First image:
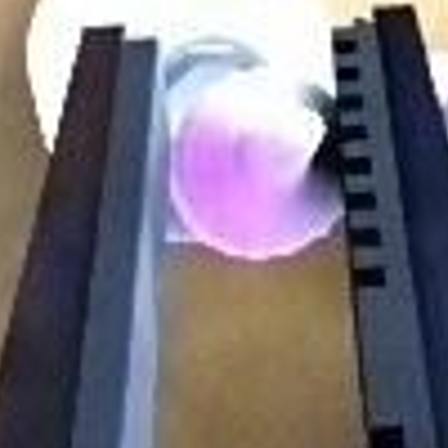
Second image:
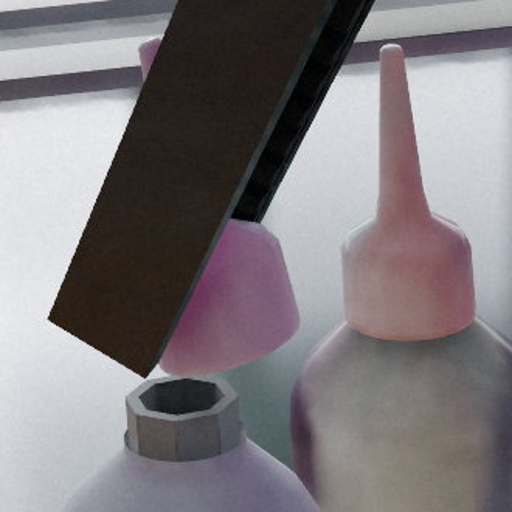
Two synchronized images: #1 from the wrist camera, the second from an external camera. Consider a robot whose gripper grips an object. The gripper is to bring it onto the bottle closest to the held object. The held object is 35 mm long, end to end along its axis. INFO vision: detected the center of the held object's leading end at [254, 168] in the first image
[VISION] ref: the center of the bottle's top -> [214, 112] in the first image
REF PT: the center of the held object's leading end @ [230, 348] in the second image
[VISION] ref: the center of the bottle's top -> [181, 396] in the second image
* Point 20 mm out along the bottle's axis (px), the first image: [223, 140]
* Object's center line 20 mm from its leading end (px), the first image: [276, 147]
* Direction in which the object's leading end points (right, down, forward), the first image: [-0.17, 0.23, 0.96]
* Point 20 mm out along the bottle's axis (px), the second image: [168, 228]
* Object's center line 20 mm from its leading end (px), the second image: [183, 177]
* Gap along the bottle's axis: 4.9 mm
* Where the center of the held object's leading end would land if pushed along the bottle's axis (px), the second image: [232, 388]
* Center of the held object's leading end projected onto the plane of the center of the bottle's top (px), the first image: [251, 160]

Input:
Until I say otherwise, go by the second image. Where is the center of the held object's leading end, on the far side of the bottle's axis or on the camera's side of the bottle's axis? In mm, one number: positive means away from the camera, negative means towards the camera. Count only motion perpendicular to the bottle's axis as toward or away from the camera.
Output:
1.0

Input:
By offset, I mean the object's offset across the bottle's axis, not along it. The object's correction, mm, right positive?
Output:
-5.9 mm

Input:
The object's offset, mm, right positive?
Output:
5.9 mm

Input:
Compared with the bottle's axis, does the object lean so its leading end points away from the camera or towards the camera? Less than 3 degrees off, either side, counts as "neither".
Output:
Towards

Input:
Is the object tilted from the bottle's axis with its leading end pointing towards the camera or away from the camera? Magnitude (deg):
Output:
7.7 degrees towards

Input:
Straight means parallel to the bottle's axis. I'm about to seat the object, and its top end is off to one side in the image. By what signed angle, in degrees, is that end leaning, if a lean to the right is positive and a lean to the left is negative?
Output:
-11.4°
